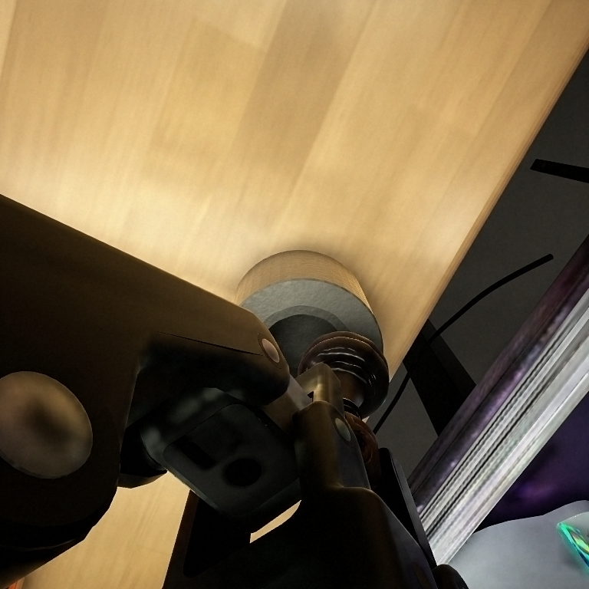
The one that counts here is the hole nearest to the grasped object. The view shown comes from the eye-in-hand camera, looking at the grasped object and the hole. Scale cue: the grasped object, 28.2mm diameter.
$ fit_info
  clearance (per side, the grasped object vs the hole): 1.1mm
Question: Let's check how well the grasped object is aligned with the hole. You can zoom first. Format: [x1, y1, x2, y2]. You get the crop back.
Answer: [190, 220, 440, 470]
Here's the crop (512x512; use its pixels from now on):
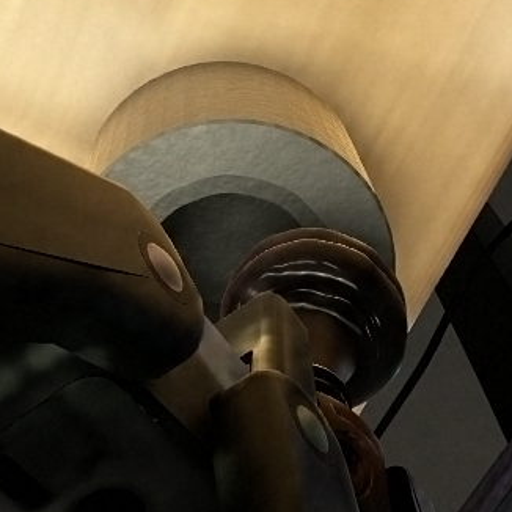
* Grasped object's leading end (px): (314, 307)
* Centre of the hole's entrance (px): (229, 278)
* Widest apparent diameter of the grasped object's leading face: 180 px
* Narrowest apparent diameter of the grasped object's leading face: 157 px
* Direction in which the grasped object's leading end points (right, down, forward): [0.15, -0.31, 0.94]
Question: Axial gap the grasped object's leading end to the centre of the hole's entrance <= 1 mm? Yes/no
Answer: No
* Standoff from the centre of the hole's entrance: 8.9 mm
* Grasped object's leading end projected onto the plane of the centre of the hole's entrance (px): (308, 280)
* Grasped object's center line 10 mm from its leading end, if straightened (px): (323, 341)
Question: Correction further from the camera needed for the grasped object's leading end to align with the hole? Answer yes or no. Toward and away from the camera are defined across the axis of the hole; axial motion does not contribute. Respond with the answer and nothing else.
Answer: No
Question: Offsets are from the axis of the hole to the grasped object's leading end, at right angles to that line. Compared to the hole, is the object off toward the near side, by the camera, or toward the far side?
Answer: Toward the far side, 2.6 mm.
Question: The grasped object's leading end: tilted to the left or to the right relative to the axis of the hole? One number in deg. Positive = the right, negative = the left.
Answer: 10
